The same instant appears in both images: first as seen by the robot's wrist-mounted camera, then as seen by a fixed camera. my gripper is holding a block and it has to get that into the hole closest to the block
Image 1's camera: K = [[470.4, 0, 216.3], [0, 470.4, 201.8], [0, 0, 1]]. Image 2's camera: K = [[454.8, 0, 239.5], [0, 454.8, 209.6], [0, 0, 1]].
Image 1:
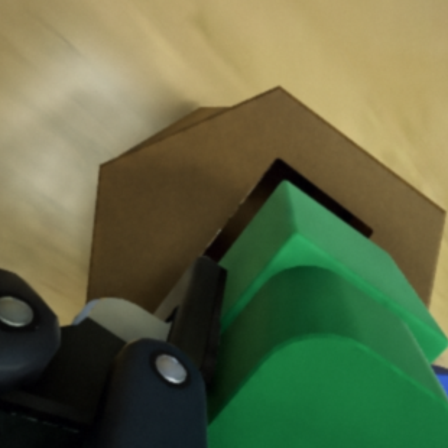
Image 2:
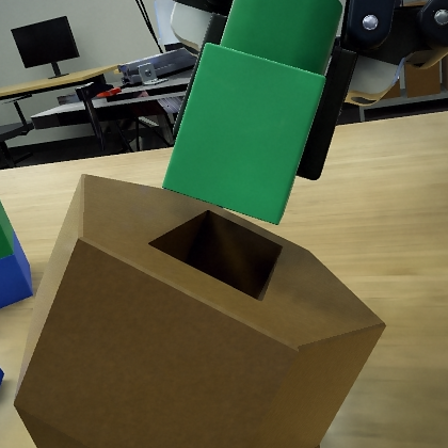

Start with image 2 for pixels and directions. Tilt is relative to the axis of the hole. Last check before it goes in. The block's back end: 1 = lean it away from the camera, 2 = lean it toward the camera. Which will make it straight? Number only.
2
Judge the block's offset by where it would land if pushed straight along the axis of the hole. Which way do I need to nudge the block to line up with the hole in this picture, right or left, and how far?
Right, 4 mm
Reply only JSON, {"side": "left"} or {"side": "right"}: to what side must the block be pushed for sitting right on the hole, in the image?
{"side": "right"}
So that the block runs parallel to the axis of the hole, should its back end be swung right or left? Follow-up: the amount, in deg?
right, 7 degrees
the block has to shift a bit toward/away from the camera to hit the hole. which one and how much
toward, 2 mm
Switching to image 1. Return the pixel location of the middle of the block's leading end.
(257, 314)
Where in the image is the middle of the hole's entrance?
(251, 284)
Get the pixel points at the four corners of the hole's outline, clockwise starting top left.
(277, 156), (374, 231), (227, 405), (138, 334)
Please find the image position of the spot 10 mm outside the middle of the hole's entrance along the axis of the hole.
(249, 295)
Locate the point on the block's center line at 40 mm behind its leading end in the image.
(253, 430)
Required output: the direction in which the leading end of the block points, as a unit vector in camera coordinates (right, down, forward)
[0.10, -0.26, 0.96]
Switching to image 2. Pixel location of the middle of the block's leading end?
(234, 203)
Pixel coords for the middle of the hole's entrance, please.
(229, 245)
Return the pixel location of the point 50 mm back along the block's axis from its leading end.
(283, 49)
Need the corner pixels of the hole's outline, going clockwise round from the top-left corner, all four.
(146, 243), (208, 209), (283, 246), (262, 302)
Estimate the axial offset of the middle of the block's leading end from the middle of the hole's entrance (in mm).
13 mm
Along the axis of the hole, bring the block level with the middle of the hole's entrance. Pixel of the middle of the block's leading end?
(218, 238)
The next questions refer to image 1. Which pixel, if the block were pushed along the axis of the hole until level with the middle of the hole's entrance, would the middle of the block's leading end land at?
(259, 299)
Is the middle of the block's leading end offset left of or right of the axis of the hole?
right
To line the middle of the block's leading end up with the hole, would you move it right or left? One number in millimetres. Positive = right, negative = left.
-3
